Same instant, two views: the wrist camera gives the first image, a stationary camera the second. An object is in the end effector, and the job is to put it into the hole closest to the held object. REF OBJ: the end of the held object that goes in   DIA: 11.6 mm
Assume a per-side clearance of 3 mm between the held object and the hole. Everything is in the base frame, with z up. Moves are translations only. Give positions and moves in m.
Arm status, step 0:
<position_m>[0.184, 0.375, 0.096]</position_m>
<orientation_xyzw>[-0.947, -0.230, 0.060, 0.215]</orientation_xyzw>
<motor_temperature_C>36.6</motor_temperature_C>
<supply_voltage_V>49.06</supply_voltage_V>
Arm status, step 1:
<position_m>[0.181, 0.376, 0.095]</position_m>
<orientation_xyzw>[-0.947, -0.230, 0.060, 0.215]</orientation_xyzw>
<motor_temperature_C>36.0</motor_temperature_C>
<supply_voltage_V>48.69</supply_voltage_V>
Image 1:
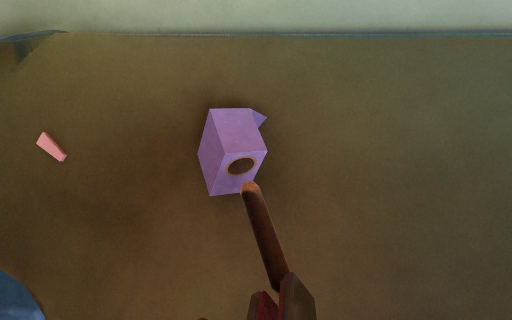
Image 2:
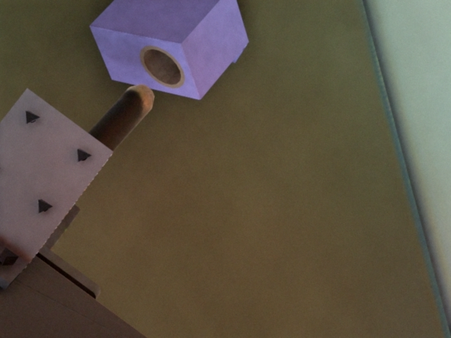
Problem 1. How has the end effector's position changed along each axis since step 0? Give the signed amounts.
[-0.003, 0.001, -0.001]
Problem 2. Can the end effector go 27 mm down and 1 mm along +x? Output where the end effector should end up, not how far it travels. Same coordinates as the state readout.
[0.182, 0.376, 0.068]
